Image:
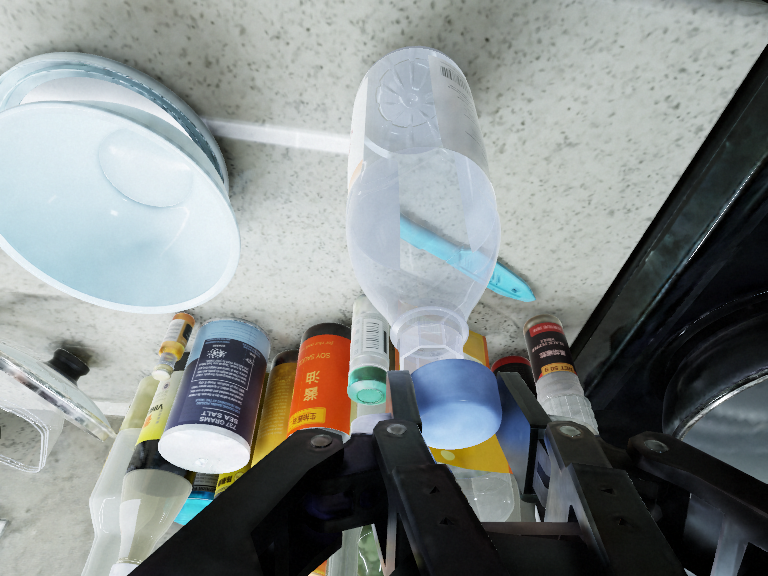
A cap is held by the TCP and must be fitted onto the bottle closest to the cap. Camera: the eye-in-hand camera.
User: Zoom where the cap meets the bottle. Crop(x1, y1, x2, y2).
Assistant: crop(300, 240, 560, 500)
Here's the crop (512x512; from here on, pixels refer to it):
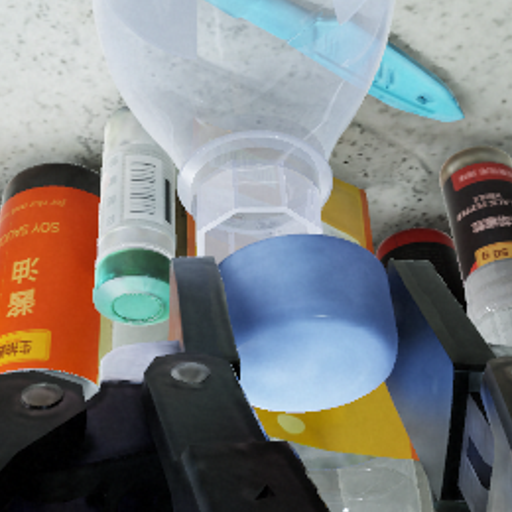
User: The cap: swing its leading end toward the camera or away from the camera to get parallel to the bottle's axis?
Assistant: toward
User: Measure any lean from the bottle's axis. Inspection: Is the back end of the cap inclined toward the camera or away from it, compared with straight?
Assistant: The back end is inclined 2° toward the camera.
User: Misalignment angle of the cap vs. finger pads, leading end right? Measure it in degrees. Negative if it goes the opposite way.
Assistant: 0
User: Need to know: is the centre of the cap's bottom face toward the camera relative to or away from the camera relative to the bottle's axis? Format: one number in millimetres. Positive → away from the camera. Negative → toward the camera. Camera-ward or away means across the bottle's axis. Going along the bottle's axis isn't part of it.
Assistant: -16.3
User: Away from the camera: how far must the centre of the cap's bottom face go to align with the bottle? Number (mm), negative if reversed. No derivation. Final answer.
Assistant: 16.3
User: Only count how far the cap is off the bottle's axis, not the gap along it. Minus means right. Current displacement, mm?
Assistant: -6.0 mm
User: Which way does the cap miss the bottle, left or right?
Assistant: right
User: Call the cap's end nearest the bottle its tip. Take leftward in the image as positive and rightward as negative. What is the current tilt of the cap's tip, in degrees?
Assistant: 2°
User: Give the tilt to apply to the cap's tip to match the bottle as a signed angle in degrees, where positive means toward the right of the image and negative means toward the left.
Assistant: +2°
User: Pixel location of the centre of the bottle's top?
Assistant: [258, 246]
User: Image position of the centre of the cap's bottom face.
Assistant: [294, 290]
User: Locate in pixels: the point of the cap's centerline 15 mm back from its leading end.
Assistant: [305, 366]
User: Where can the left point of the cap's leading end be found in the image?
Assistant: [203, 299]
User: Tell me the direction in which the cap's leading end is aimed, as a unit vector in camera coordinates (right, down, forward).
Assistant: [-0.02, -0.68, 0.73]
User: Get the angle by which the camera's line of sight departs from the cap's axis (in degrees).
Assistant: 55°
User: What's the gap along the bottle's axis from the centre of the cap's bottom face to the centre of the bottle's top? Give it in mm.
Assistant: 22.1 mm
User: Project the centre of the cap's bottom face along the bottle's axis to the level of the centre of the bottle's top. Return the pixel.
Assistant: [284, 192]
